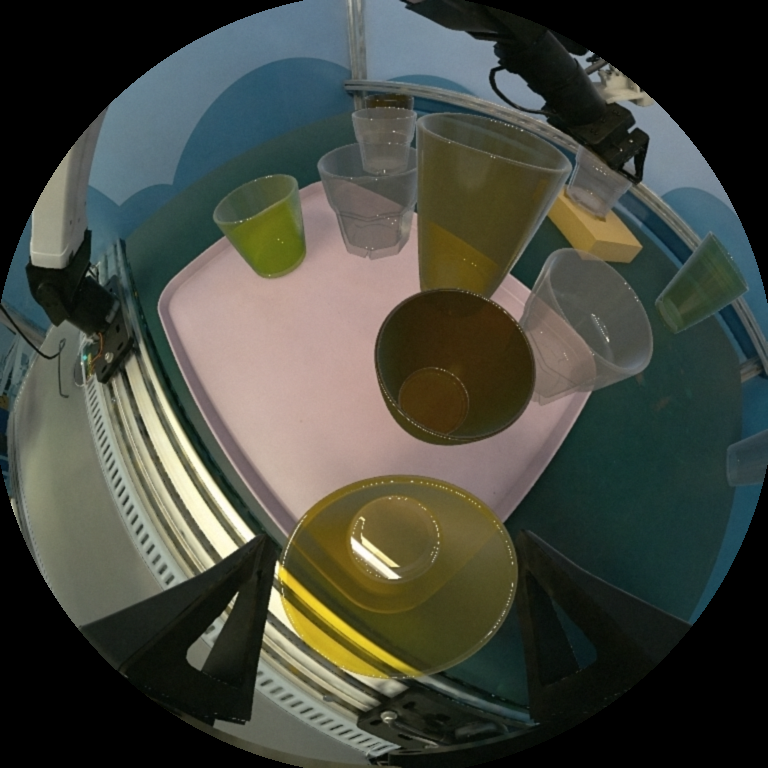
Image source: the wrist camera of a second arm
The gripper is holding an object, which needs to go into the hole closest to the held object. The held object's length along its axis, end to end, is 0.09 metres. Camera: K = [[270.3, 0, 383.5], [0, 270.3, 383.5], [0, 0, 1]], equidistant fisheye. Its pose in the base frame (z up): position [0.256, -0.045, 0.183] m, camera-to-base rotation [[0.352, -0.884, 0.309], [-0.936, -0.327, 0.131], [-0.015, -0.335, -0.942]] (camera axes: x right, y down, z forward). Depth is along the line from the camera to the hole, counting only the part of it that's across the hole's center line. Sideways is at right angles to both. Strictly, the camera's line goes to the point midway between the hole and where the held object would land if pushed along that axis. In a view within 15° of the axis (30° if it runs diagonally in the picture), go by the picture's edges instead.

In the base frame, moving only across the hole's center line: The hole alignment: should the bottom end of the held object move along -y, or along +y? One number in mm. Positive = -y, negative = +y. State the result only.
0
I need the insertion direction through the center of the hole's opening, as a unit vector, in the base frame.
[0.00, 0.00, -1.00]
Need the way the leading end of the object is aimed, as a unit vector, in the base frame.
[-0.01, 0.01, -1.00]
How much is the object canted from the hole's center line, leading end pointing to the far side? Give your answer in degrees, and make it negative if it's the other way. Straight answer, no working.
-0.7
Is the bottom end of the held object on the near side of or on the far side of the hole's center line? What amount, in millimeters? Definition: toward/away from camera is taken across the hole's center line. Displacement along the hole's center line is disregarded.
Can't tell exactly from this view: somewhere between 1 mm to the far side and 21 mm to the far side. I'd look again from closer, or from another side.
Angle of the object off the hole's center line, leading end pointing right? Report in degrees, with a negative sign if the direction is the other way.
-0.1
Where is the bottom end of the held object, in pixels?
[585, 202]
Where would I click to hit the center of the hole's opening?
[585, 204]
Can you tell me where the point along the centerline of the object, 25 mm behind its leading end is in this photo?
[593, 189]
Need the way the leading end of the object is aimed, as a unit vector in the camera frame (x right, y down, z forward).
[0.00, 0.34, 0.94]
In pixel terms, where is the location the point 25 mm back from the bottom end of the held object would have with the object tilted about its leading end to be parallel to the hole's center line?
[593, 189]
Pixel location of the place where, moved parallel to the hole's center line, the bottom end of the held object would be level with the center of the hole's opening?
[584, 203]
